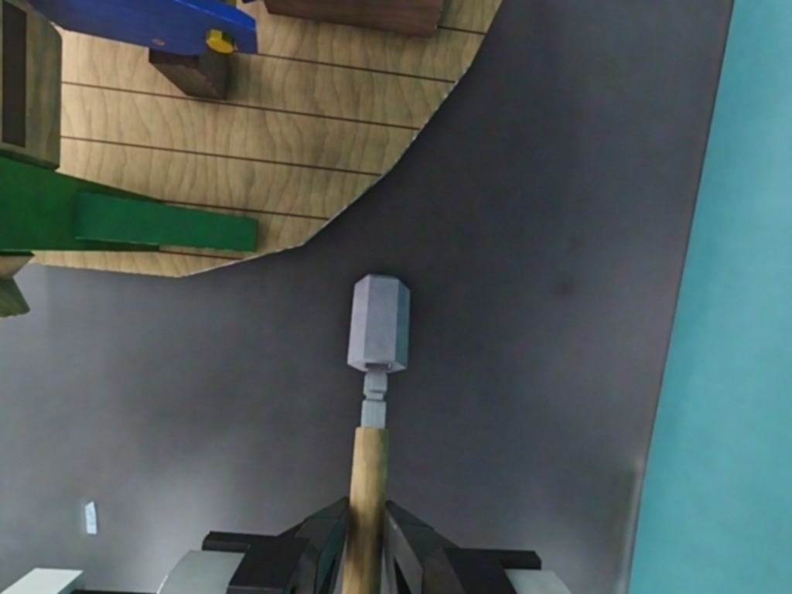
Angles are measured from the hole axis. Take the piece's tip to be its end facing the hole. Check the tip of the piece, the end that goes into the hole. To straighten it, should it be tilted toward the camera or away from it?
Toward the camera

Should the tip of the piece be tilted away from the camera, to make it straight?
No

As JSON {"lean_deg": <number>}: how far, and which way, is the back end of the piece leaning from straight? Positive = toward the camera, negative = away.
{"lean_deg": 3}

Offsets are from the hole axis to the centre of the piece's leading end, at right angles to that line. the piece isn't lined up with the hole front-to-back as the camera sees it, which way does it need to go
forward, toward the camera

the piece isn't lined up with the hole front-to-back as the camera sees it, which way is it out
back, away from the camera
